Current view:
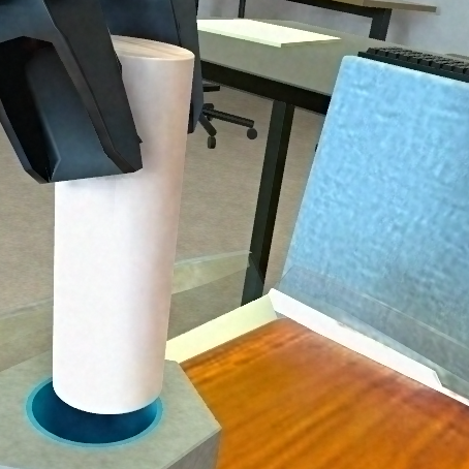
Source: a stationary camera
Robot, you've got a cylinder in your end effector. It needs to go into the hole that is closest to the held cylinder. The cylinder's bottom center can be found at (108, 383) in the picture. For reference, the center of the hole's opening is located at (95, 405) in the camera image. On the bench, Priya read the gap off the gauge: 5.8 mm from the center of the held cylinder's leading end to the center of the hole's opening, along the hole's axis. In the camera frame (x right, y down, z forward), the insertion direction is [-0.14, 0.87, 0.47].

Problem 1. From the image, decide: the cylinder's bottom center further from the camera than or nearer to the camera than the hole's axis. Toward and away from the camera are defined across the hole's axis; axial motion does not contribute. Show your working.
Bottom at (108, 383), hole at (95, 405)
Gap along the axis ≈ 5.8 mm
Pushed straight in, it lands at (107, 400)
Its miss has a component of 5.2 px further from the camera
Scale that way ≈ 2.07 px/mm
Offset = 5.2 / 2.07 = 2.5 mm
Answer: Further
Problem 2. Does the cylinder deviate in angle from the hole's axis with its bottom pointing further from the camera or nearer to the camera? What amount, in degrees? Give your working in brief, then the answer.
If it were straight, the cylinder would be seen about 57° from end-on
It's seen about 57° from end-on
Its top leans 57 - 57 = 0°
Answer: 0°
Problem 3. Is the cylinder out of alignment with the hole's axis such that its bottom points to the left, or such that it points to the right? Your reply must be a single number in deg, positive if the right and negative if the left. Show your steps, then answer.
Bottom at (108, 383)
50 mm back along its center line: (117, 212)
If it were straight, that would be at (119, 212)
The difference has a component of 1.5 px to the left
At about 4.16 px/mm, that's 1.5 / 4.16 = 0.4 mm
Its top leans asin(0.4 / 50) = 0° that way
Answer: 0
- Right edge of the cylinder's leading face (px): (162, 385)
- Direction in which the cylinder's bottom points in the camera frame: [-0.13, 0.87, 0.47]
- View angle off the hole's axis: 55°
